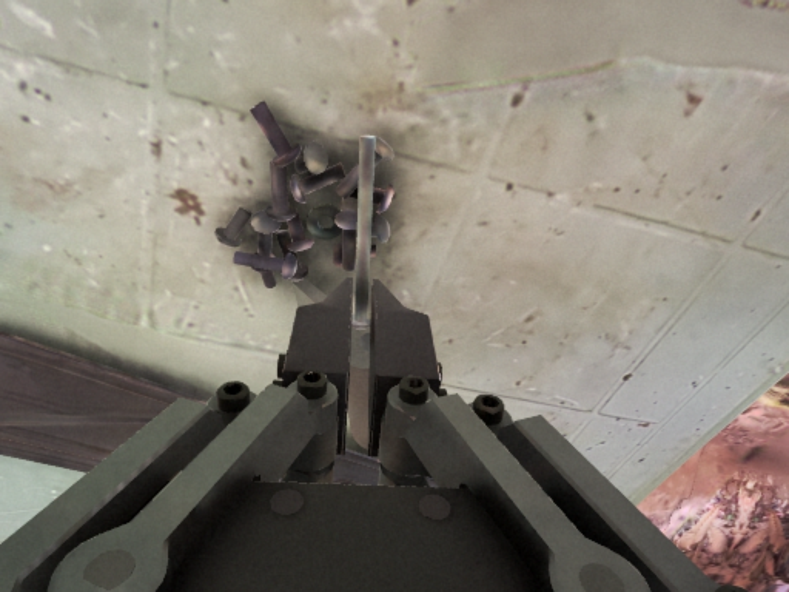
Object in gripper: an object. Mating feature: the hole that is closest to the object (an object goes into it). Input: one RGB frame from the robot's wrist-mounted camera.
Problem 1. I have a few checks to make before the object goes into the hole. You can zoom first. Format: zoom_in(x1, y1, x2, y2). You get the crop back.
zoom_in(270, 220, 430, 380)
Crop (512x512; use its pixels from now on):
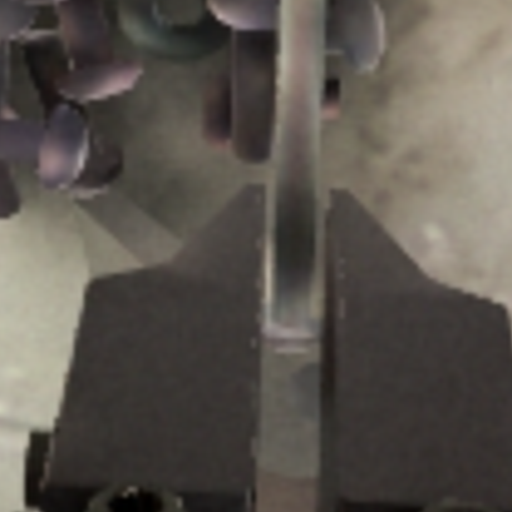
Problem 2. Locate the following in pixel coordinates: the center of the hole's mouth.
(325, 390)
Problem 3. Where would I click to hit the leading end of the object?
(289, 339)
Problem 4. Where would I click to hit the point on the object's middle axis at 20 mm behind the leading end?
(295, 165)
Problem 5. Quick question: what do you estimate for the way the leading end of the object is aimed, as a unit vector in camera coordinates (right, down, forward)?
[-0.06, 0.78, 0.63]
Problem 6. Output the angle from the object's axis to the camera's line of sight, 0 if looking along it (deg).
48°
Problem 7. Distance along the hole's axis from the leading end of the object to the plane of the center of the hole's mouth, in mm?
7.2 mm
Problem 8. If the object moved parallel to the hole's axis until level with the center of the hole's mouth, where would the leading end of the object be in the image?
(297, 394)
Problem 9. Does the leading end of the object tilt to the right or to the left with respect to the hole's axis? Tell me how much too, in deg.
left, 8°
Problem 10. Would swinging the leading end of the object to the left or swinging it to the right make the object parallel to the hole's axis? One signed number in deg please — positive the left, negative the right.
-8
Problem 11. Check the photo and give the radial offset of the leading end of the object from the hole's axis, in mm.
2.8 mm
